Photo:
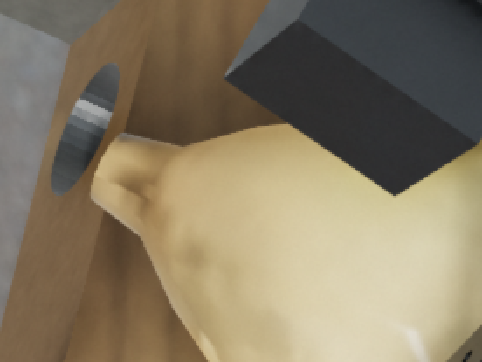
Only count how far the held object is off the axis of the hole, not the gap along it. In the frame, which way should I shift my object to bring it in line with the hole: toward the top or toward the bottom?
top
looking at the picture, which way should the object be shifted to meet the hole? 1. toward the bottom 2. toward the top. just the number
2
